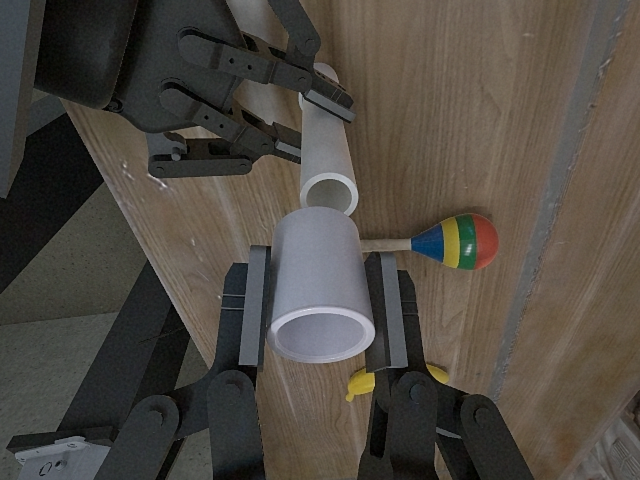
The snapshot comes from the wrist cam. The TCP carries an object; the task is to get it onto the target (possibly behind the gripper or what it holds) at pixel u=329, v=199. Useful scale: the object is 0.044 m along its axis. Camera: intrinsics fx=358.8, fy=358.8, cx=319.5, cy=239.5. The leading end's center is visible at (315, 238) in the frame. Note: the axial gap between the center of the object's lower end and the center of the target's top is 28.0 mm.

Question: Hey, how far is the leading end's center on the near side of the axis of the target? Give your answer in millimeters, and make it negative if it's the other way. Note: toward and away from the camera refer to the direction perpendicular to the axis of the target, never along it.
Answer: -0.4

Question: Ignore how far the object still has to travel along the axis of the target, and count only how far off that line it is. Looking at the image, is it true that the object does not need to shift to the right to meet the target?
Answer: No

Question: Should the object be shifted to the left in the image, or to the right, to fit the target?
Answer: It should be shifted to the right.

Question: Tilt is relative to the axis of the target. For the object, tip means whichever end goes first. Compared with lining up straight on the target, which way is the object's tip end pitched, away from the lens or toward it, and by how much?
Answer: Toward the lens, 8°

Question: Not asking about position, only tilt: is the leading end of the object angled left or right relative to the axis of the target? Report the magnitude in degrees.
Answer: 0 degrees

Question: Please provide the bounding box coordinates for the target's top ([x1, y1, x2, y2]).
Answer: [300, 173, 358, 223]

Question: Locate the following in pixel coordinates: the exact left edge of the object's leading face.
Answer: (272, 241)

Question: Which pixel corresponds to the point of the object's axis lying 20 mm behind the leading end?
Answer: (317, 278)

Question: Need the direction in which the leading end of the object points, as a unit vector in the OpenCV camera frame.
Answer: [-0.05, -0.71, 0.70]

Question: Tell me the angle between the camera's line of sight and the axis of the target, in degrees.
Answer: 32

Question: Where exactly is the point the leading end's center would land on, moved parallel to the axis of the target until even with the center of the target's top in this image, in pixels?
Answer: (314, 201)
